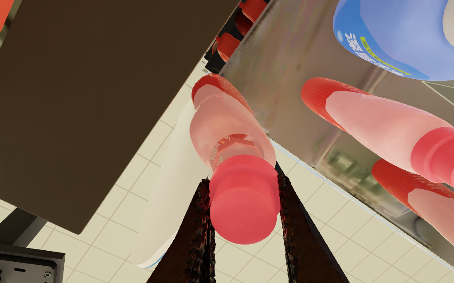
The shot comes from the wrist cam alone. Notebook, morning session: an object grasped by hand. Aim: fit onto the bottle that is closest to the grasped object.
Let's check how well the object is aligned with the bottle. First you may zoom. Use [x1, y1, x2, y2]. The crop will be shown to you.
[180, 110, 310, 240]
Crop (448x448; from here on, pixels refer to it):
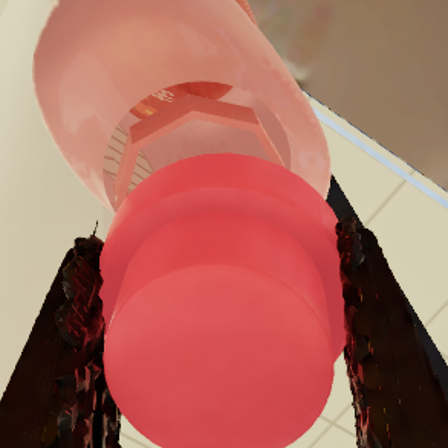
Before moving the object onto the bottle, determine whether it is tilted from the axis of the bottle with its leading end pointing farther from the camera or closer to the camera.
Farther
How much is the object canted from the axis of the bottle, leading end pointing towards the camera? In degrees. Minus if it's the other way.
-8
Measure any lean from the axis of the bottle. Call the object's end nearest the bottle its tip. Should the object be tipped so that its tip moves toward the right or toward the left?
Its tip should move toward the left.
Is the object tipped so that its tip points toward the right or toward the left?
Its tip points toward the right.
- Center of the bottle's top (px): [203, 190]
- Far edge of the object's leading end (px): [252, 375]
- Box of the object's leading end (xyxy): [104, 153, 349, 376]
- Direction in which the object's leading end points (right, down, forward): [0.10, -0.28, 0.95]
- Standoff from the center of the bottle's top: 25.6 mm
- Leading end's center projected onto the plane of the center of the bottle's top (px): [202, 190]
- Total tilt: 12°
